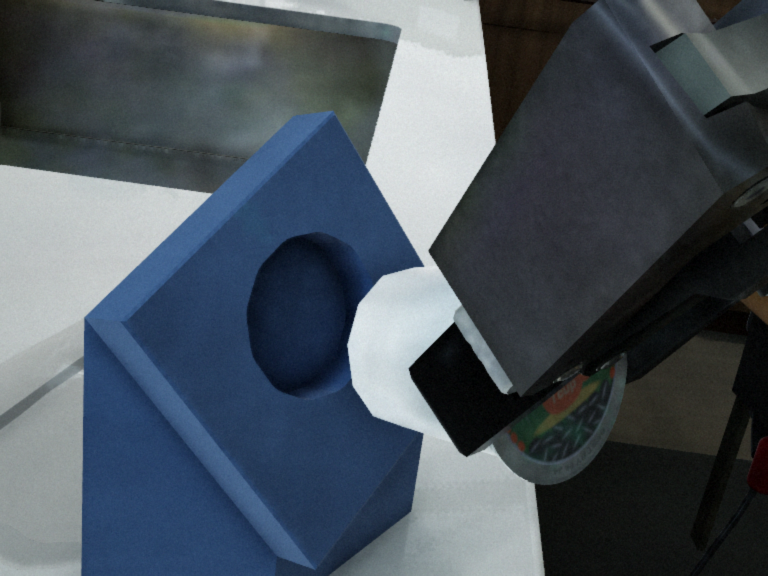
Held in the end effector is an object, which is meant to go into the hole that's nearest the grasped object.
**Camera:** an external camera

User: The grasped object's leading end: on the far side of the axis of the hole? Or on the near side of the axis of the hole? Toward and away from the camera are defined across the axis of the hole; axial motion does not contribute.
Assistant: Far side
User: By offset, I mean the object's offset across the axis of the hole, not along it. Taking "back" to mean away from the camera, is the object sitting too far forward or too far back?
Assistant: too far back
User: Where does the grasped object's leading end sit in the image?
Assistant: (403, 346)
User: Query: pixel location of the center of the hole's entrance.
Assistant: (314, 315)
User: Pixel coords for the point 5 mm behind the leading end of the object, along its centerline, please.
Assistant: (418, 348)
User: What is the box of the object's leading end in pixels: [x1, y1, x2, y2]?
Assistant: [345, 268, 456, 425]
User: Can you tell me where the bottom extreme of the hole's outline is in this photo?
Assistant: (306, 400)
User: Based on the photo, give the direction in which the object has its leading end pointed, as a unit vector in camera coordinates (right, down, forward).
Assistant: [-0.69, -0.03, 0.72]
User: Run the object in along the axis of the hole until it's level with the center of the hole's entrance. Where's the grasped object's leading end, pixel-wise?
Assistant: (361, 342)
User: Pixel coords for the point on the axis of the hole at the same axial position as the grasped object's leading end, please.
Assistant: (357, 319)
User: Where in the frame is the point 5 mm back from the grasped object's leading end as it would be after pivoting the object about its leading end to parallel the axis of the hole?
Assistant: (418, 348)
